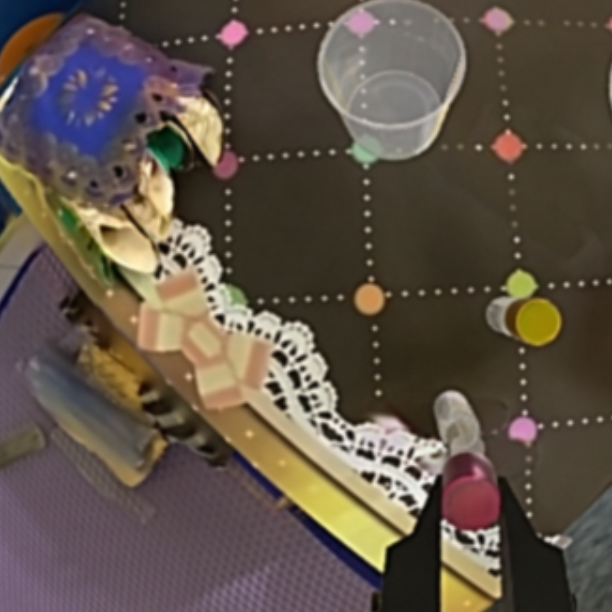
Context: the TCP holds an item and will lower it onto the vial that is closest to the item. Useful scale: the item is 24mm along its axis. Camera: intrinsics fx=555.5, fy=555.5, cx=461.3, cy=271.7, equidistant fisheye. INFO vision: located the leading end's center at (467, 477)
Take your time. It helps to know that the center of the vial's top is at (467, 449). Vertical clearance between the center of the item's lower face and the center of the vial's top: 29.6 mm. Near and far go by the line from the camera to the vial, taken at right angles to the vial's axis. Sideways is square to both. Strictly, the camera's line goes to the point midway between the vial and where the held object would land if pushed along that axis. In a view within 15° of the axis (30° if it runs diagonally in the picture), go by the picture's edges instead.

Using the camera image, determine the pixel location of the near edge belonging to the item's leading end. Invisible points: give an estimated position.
(457, 452)
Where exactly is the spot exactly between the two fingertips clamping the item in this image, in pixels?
(469, 478)
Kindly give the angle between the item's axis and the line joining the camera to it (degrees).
19.4°
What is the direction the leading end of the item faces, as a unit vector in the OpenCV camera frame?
[-0.03, 0.03, 1.00]
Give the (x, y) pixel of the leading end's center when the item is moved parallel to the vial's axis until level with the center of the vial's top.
(458, 451)
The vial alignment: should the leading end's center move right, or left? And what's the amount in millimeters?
right, 3 mm
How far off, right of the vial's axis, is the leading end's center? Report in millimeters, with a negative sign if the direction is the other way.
-3
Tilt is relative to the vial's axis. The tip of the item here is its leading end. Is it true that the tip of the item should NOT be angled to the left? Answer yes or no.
no
